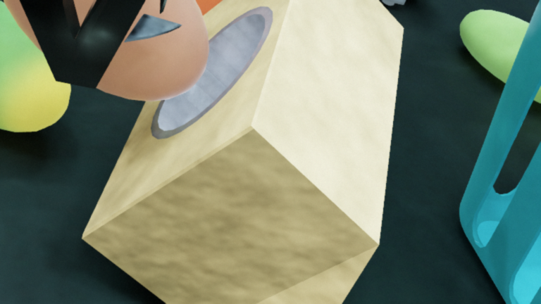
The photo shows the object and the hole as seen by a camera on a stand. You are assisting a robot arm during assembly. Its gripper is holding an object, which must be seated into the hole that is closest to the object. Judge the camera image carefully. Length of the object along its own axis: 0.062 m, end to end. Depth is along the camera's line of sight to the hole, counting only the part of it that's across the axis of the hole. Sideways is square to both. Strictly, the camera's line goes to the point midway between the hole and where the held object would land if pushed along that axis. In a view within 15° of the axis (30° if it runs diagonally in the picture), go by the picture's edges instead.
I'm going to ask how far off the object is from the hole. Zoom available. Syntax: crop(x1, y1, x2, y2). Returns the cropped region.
crop(70, 0, 360, 290)
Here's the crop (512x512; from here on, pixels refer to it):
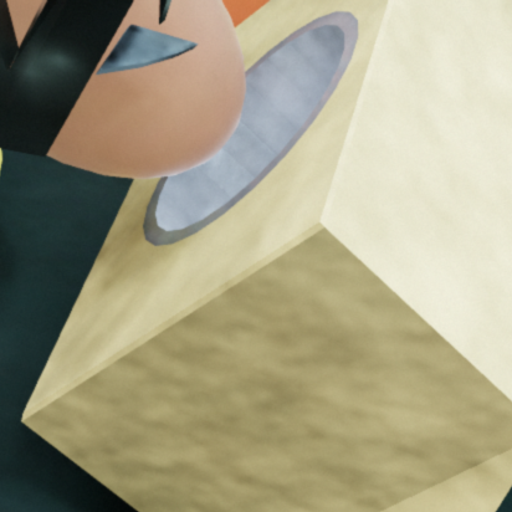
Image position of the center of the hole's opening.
(248, 125)
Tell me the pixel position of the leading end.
(225, 141)
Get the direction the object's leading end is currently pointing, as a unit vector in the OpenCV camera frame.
[0.73, 0.59, 0.34]
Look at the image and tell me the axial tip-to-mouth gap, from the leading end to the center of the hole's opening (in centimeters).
0.28 cm
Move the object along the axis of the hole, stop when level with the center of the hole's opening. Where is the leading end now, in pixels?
(238, 154)
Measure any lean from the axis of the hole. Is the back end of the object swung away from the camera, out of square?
Yes
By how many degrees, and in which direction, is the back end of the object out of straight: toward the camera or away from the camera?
2°, away from the camera
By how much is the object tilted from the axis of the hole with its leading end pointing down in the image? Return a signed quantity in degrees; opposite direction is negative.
-4
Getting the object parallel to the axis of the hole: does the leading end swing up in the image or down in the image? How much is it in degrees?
down, 4°
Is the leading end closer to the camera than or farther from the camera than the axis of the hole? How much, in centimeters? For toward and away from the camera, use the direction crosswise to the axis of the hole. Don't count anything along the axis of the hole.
closer, 0.68 cm
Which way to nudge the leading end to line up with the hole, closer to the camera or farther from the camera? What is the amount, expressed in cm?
farther, 0.68 cm
